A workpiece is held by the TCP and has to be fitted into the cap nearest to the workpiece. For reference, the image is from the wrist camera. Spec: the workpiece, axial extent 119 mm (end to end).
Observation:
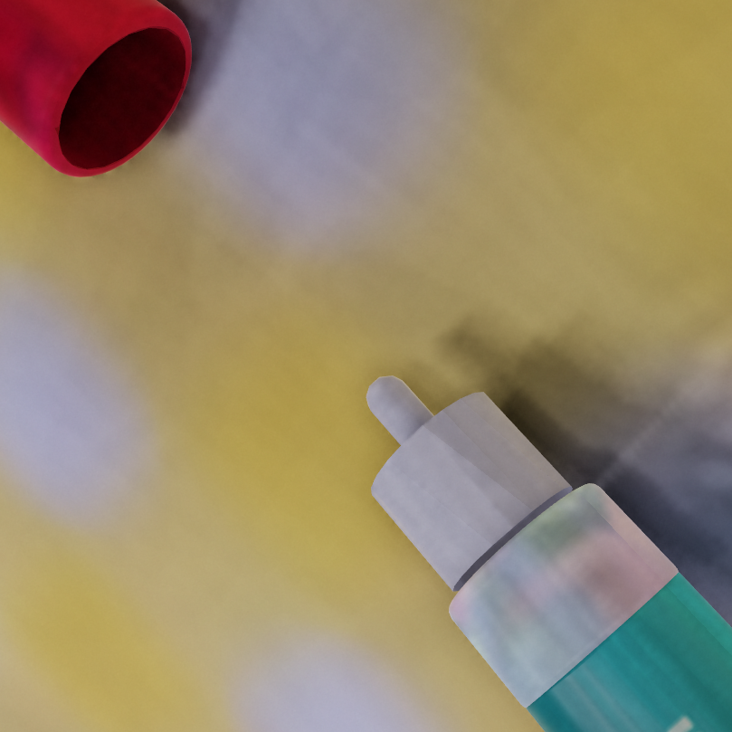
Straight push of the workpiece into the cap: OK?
No. Tilt the workpiece's back end 9° up in the image and 11° away from the camera, pivoting on its leading end. Shift the workpiece 5.1 mm up in the image and 4.1 mm toward the camera. Then slide it straight in.
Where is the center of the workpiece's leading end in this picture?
(374, 381)
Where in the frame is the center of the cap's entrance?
(124, 100)
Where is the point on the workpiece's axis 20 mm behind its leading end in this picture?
(535, 564)
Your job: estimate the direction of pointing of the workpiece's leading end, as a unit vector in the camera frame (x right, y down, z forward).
[-0.65, -0.70, 0.30]
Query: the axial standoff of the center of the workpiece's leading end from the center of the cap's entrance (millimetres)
30.6
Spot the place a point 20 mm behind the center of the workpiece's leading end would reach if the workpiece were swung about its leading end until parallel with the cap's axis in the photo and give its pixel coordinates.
(562, 535)
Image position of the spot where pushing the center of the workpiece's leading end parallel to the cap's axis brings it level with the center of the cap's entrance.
(105, 162)
